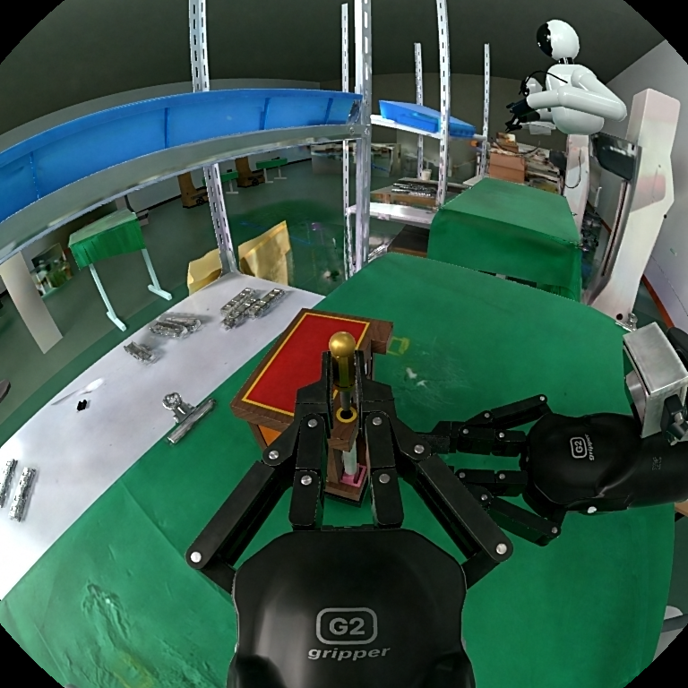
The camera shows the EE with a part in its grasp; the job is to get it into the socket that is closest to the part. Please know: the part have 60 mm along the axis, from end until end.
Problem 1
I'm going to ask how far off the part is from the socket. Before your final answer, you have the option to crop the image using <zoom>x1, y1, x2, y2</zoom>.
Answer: <zoom>300, 360, 400, 460</zoom>
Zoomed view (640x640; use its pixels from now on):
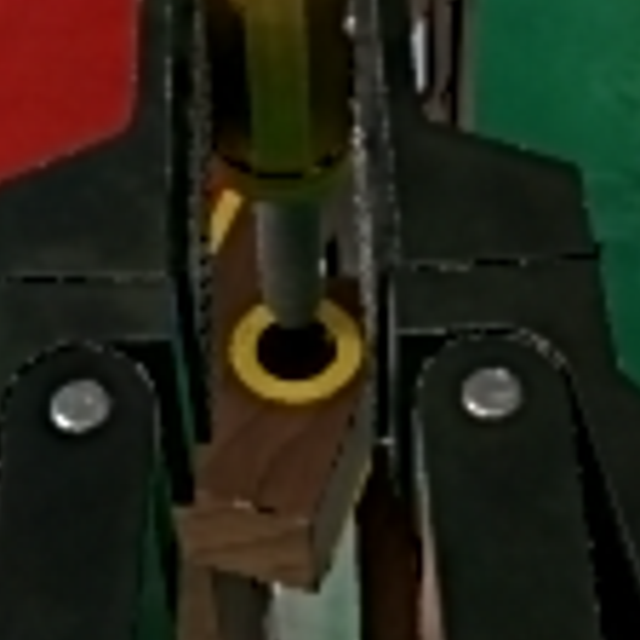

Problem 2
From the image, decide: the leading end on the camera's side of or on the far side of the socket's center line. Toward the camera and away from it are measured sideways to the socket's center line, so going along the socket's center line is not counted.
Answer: far side

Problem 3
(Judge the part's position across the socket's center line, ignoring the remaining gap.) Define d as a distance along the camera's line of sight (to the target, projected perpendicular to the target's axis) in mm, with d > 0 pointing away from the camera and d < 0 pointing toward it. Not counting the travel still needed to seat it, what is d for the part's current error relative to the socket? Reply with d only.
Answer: 3.2

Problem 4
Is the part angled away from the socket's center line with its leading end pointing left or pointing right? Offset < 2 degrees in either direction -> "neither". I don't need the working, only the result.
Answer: neither

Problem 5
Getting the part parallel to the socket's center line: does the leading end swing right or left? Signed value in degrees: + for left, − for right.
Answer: 0
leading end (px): (294, 315)
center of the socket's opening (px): (296, 347)
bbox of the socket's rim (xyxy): [260, 319, 332, 377]
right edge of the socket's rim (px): (333, 345)
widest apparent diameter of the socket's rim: 72 px
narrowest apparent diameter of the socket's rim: 58 px
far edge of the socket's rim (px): (294, 318)
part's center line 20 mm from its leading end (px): (286, 179)
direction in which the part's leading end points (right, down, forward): [0.04, 0.78, 0.63]
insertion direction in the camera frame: [0.05, 0.76, 0.64]
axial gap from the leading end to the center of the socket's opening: 1.1 mm
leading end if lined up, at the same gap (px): (295, 341)
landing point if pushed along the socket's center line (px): (294, 322)
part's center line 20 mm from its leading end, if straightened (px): (285, 182)
